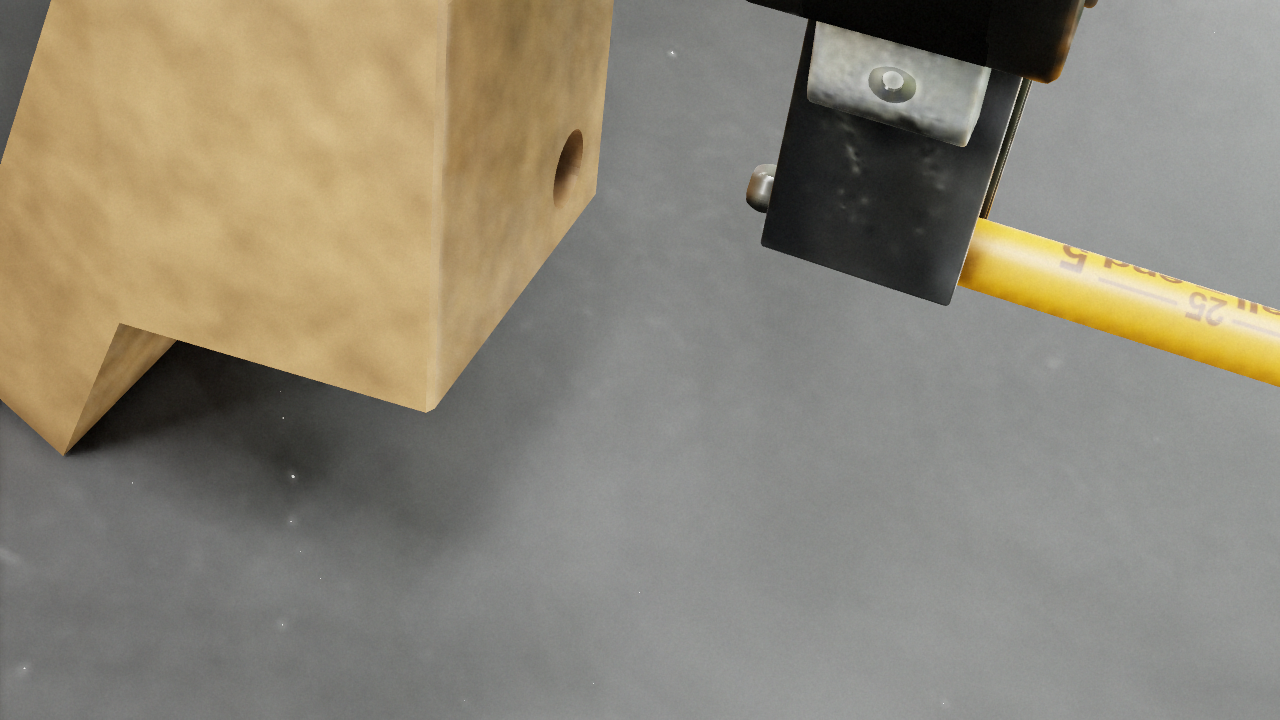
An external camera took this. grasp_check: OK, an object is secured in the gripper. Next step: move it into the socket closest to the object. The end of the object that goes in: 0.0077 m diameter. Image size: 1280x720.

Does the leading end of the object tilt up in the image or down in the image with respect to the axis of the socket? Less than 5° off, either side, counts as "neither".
neither

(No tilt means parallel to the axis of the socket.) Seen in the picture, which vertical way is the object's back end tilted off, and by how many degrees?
Down, 3.1°

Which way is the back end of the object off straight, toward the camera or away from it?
Away from the camera, by 1.6°.

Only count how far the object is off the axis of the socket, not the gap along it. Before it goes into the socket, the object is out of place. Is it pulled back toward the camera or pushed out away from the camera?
Pulled back

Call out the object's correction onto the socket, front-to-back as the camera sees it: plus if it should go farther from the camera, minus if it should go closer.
+1.7 mm

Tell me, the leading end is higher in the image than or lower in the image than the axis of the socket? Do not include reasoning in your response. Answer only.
higher

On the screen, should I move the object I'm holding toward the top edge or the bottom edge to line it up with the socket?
bottom
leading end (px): (751, 183)
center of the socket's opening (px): (568, 169)
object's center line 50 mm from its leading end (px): (1195, 321)
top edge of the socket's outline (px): (578, 128)
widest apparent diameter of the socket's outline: 83 px
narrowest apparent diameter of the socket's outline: 23 px
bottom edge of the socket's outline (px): (558, 209)
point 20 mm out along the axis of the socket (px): (733, 211)
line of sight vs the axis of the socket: 74.1°
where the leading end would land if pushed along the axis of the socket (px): (571, 138)
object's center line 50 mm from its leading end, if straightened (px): (1204, 297)
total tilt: 3.5°
